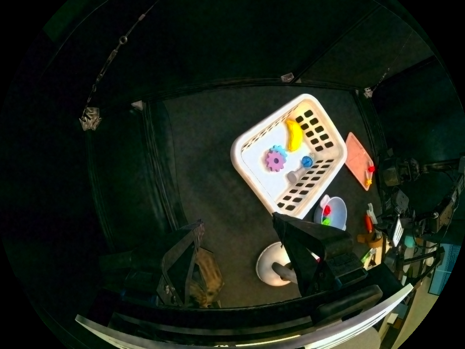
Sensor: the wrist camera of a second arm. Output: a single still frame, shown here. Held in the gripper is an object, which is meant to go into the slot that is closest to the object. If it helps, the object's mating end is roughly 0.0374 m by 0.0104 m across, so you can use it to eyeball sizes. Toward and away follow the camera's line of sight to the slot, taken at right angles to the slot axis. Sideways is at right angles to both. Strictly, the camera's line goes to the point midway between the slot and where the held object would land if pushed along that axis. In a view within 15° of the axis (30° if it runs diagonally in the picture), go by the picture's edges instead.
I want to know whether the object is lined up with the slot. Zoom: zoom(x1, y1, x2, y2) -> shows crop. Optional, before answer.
zoom(320, 180, 420, 280)
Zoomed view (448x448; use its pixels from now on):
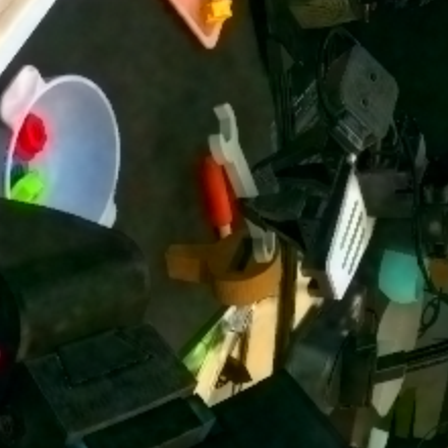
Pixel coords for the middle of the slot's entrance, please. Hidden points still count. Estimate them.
[243, 253]
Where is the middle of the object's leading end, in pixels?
[268, 251]
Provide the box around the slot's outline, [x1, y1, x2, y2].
[227, 237, 257, 270]
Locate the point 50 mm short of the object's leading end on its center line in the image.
[255, 216]
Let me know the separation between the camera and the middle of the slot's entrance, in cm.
71.5 cm
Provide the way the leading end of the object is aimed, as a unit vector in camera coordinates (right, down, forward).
[0.67, 0.74, 0.07]
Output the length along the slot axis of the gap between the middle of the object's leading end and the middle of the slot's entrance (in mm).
7.1 mm
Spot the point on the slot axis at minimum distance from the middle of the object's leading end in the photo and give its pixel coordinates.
[242, 247]
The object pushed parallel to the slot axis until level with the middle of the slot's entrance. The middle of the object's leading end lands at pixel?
[269, 258]
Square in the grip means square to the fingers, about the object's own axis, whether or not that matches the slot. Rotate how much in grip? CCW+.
-15°
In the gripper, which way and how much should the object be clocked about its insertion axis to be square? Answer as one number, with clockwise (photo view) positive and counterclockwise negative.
15°
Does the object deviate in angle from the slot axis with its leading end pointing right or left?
right
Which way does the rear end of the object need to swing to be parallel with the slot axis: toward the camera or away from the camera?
away
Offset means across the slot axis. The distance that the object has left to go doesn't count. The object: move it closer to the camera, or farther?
Farther
